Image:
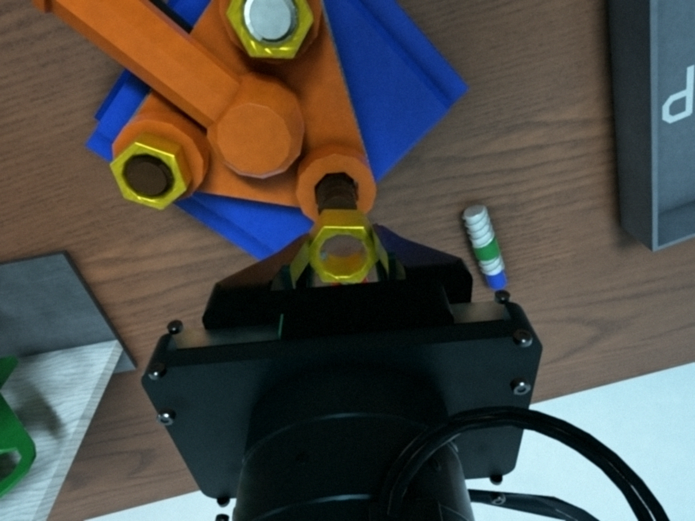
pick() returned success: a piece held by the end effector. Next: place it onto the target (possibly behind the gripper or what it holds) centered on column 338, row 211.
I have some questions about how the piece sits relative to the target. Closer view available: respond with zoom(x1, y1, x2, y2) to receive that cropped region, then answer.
zoom(290, 170, 420, 300)
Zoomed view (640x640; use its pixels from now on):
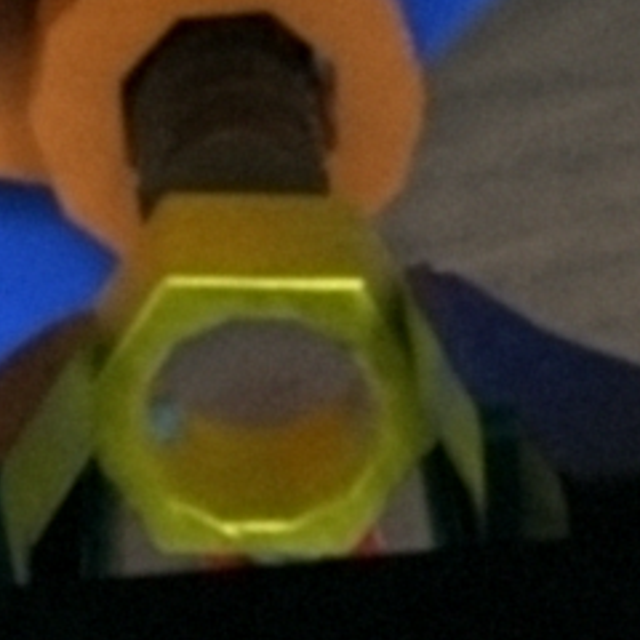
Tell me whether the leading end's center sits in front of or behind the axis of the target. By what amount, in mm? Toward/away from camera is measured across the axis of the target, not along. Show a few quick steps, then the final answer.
Leading end at (255, 331), target at (236, 203)
Gap along the axis ≈ 20.1 mm
Pushed straight on, it lands at (239, 231)
Its miss has a component of 27.7 px away from the viewer
Scale that way ≈ 8.61 px/mm
Offset = 27.7 / 8.61 = 3.2 mm
Final answer: 3.2 mm behind
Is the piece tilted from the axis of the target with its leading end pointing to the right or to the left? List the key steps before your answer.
Leading end at (255, 331)
10 mm back along its center line: (258, 387)
If it were straight, that would be at (265, 387)
The difference has a component of 7.1 px to the left
At about 10.9 px/mm, that's 7.1 / 10.9 = 0.7 mm
Its tail end leans asin(0.7 / 10) = 4° that way, so its leading end points to the right
Final answer: right
